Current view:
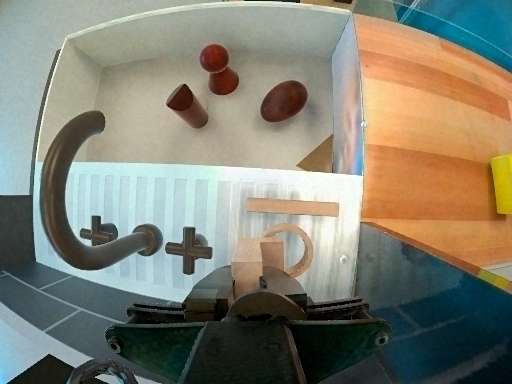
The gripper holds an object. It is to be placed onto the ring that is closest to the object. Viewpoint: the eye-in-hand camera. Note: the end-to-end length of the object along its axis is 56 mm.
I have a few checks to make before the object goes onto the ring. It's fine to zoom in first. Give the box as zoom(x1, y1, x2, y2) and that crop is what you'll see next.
zoom(170, 180, 330, 340)
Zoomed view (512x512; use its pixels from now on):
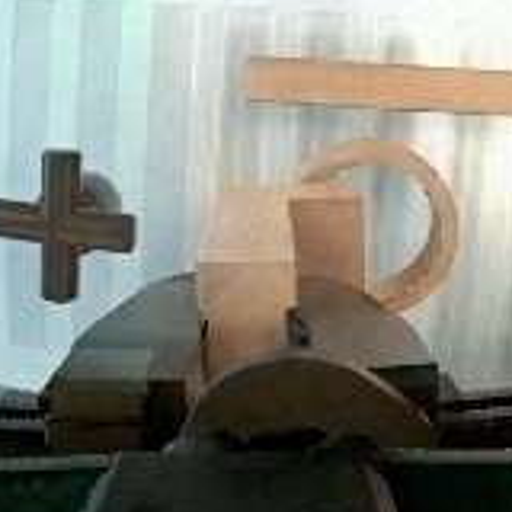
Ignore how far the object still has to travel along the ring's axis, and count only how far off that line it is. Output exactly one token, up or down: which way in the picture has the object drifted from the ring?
down
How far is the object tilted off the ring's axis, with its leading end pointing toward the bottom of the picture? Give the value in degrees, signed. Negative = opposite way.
-1
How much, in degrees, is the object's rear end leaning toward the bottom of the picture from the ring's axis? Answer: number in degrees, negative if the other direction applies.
1
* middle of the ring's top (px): (370, 234)
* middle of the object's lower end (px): (288, 247)
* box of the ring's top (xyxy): [279, 144, 459, 319]
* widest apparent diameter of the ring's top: 182 px
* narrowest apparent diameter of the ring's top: 172 px
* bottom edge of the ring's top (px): (368, 319)
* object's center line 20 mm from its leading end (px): (291, 275)
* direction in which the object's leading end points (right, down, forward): [-0.02, -0.01, 1.00]
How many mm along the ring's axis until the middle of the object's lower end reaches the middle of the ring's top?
Hard to tell when looking along the axis: about 0 to 17 mm. A side view would help.
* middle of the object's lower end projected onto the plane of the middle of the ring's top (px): (288, 244)
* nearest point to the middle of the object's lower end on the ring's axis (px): (370, 236)
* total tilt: 4°
